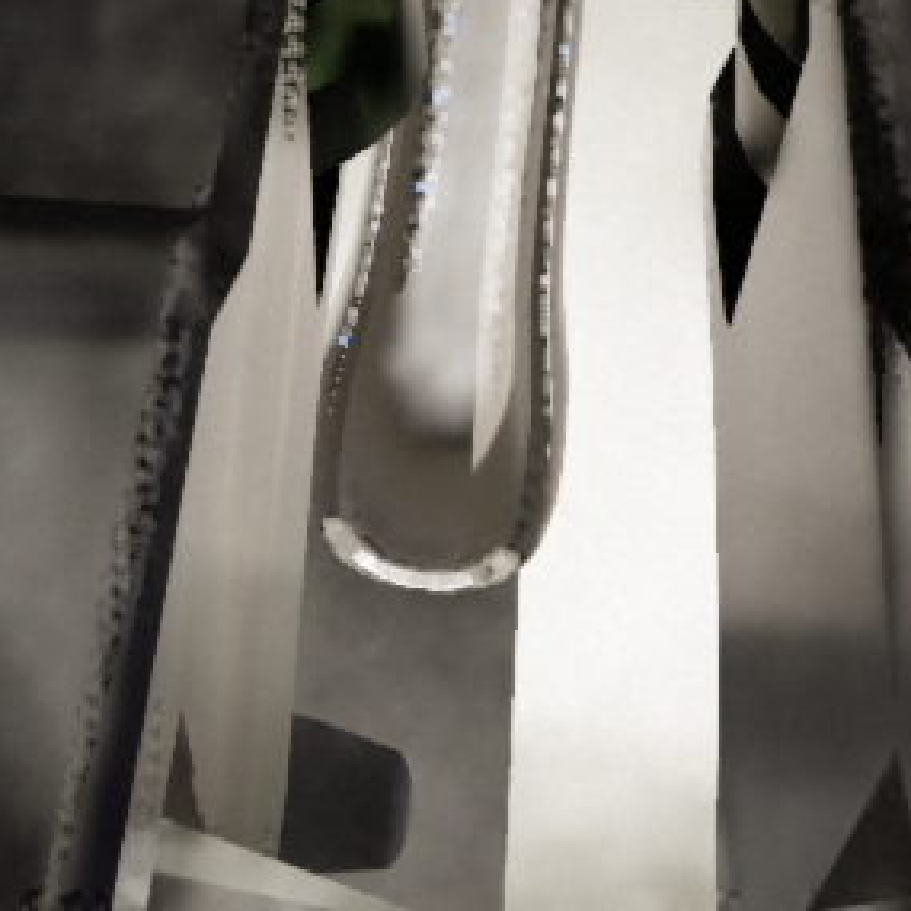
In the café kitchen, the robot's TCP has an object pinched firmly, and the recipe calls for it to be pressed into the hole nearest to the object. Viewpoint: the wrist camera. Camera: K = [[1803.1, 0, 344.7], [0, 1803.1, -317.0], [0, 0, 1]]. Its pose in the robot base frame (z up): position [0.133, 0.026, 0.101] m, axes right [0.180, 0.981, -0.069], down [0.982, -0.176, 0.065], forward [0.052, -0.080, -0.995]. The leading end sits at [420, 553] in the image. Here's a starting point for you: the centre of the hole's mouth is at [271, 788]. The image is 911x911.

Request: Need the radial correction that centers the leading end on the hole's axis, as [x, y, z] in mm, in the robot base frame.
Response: [1.8, -11.4, 9.3]
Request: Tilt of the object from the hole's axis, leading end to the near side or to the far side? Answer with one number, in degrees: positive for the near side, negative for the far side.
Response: -1.3
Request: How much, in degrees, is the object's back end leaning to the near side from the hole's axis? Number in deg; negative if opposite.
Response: 1.3
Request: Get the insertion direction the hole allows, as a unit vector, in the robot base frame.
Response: [0.85, -0.25, -0.47]
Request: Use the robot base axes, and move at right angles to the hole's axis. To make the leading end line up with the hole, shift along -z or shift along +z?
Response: +z
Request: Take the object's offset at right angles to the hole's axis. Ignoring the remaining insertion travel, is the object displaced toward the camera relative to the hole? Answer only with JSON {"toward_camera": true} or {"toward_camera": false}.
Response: {"toward_camera": false}
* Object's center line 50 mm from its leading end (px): [471, 146]
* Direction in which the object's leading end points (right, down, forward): [-0.05, 0.83, 0.55]
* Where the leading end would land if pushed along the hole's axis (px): [402, 684]
